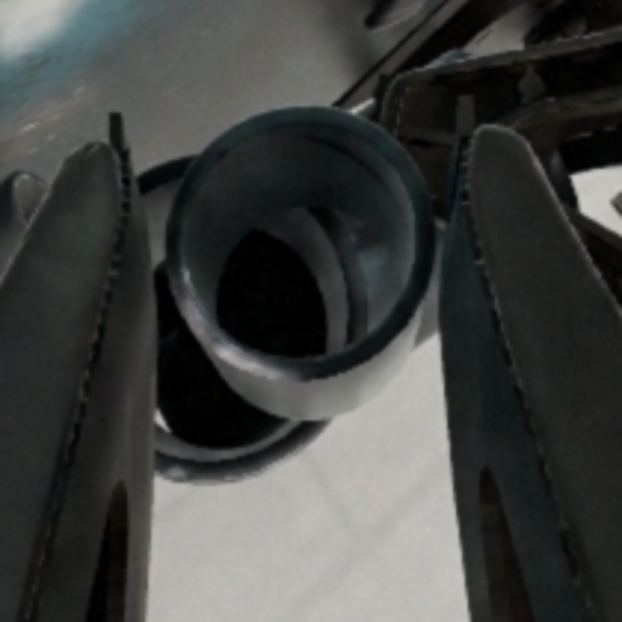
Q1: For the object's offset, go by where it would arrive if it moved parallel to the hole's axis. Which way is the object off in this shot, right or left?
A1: It's off to the right.
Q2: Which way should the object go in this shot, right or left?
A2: It should go left.
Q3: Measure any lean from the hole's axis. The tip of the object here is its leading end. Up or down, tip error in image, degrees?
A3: Down 6°
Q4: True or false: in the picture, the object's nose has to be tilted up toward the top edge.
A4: True
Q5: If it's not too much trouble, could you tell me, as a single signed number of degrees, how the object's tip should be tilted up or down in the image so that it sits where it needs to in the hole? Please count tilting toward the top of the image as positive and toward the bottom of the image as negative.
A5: +6°
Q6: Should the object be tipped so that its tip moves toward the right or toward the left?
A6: Its tip should move toward the left.
